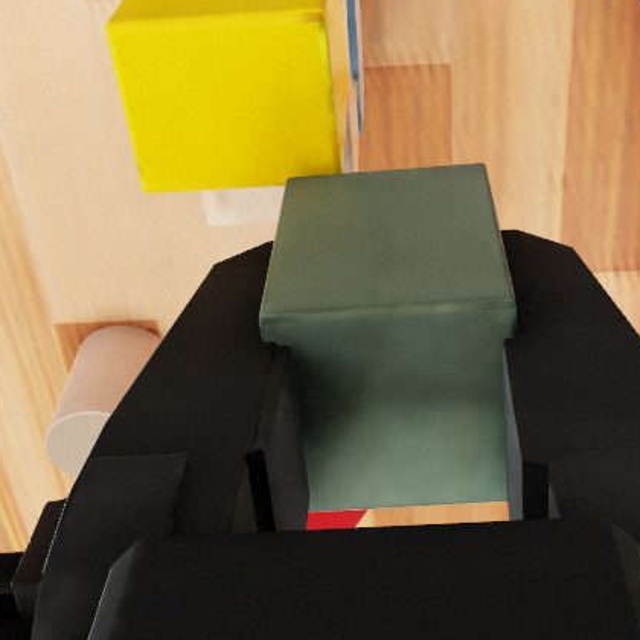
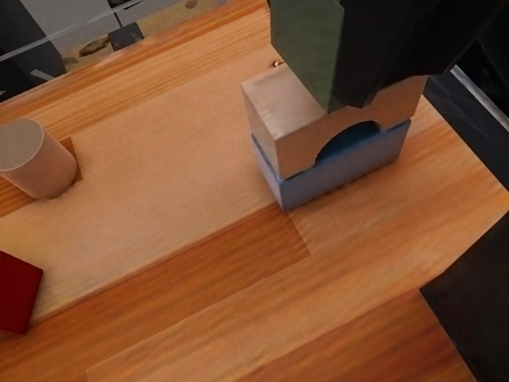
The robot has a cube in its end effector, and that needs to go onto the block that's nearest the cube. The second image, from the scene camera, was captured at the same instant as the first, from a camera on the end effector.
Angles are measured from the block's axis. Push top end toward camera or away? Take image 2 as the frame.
toward

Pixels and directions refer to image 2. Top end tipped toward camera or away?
away

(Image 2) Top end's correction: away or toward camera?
toward

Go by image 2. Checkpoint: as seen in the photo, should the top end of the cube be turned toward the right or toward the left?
left

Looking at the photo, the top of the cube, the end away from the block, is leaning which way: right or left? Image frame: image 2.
right

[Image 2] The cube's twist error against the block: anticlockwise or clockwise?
The twist error is anticlockwise.

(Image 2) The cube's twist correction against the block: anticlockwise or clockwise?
The twist correction is clockwise.

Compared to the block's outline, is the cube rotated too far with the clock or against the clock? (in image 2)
against

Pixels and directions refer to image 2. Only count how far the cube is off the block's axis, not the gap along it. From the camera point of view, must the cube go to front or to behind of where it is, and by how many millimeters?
To behind, 16.4 mm

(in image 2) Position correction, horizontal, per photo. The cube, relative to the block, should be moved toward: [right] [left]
Left

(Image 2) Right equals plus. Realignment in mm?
-15.0 mm

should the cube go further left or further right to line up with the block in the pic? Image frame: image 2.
further left
